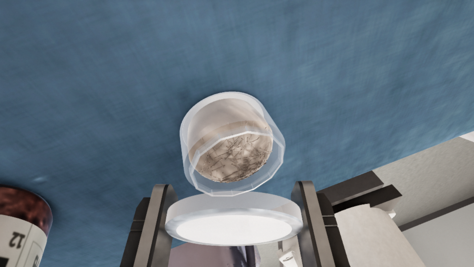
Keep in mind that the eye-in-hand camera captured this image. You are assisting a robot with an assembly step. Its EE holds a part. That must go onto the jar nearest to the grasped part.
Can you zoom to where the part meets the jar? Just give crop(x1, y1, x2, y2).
crop(70, 7, 330, 267)
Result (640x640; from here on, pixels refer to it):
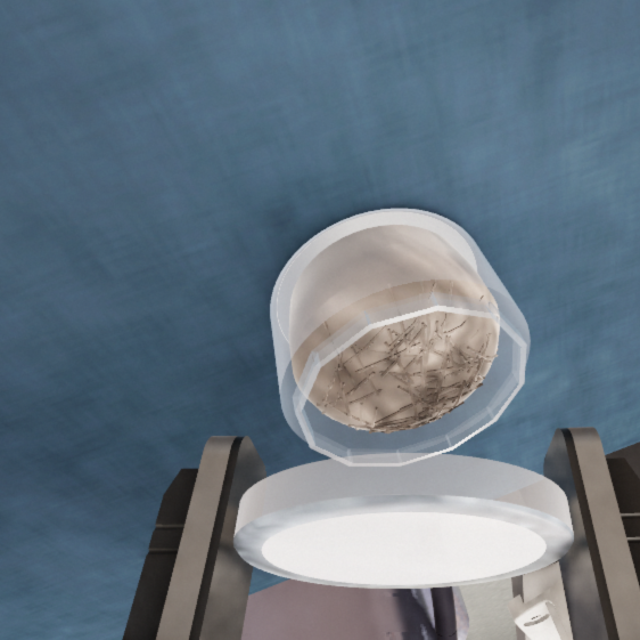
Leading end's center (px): (404, 516)
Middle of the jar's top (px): (417, 396)
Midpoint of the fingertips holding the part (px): (403, 458)
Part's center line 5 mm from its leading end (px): (404, 543)
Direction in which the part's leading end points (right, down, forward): [-0.01, -0.80, 0.60]
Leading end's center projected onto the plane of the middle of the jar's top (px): (372, 408)
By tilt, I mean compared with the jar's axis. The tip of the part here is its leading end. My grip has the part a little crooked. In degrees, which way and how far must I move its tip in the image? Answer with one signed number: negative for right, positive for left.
17°
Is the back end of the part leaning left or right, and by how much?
Left, 17°
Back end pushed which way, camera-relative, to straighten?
Toward the camera.
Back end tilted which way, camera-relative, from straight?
Away from the camera.
